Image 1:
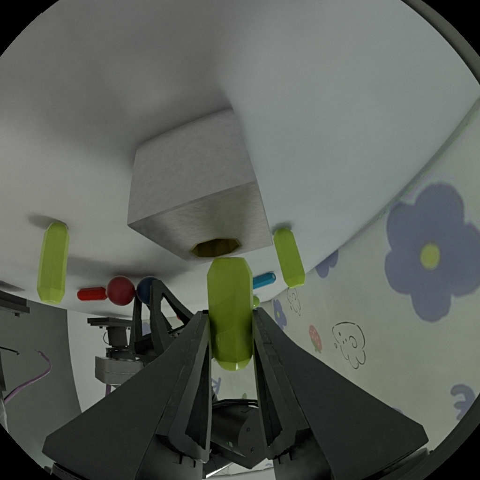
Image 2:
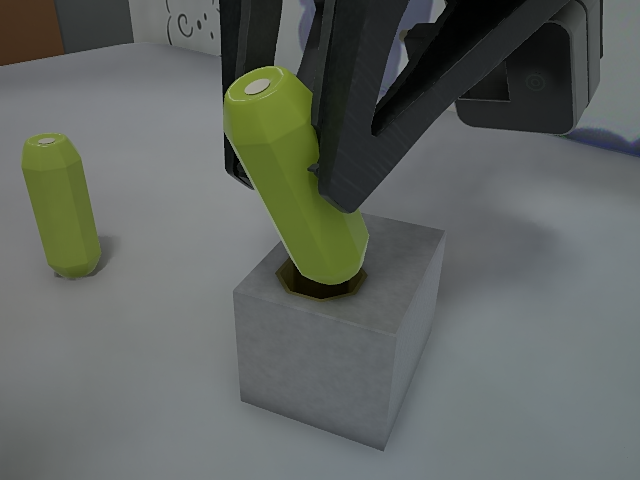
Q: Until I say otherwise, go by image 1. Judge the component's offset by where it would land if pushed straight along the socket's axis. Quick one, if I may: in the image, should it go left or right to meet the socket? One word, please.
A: left
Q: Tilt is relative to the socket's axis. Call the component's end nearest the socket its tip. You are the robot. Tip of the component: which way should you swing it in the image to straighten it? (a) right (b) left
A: b
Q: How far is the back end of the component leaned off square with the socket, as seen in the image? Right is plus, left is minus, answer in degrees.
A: -8°
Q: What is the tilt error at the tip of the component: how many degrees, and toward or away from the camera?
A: 22° toward the camera
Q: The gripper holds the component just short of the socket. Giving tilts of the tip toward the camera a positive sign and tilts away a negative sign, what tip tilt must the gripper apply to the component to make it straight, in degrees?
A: -22°
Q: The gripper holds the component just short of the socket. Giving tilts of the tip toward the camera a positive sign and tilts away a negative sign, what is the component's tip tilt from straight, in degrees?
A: +22°
